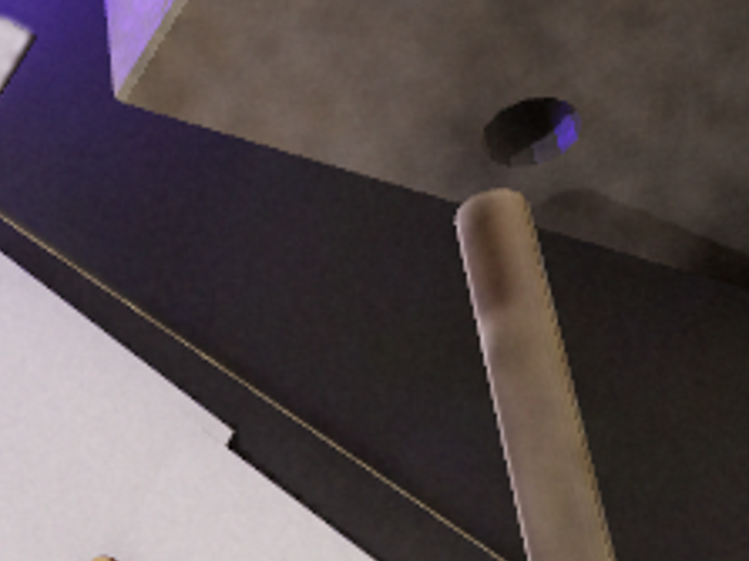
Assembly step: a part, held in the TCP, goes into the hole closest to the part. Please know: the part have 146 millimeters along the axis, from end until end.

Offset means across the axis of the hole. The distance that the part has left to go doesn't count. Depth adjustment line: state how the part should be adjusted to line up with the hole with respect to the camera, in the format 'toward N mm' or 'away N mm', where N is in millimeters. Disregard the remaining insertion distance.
toward 5 mm
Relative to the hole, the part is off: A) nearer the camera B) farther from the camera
B
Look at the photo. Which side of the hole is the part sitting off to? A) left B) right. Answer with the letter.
A
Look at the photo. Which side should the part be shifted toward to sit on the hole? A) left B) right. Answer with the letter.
B
